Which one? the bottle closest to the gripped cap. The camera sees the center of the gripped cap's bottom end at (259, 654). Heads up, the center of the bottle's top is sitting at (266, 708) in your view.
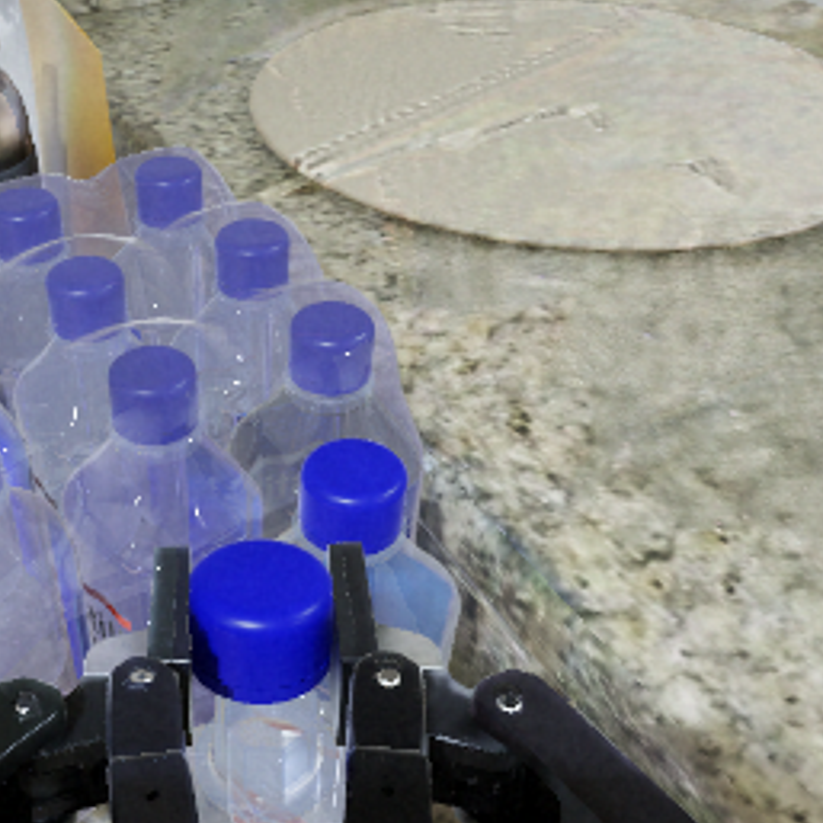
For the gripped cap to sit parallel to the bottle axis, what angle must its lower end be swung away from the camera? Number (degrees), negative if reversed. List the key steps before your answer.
Lower end at (259, 654)
20 mm back along its center line: (260, 577)
If it were straight, that would be at (260, 587)
The difference has a component of 11.7 px farther from the camera
At about 3.8 px/mm, that's 11.7 / 3.8 = 3.1 mm
Its top leans asin(3.1 / 20) = 9° that way, so its lower end points closer to the camera
Final answer: 9

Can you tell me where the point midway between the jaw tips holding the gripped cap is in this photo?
(257, 583)

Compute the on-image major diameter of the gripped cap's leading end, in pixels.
143 px

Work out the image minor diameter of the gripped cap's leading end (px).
96 px

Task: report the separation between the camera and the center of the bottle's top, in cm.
22.2 cm

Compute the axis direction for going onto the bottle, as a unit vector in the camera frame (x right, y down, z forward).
[0.02, 0.73, 0.69]

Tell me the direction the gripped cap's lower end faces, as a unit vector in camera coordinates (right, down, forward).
[0.01, 0.82, 0.57]

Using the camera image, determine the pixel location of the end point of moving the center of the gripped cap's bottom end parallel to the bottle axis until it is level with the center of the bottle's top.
(258, 707)
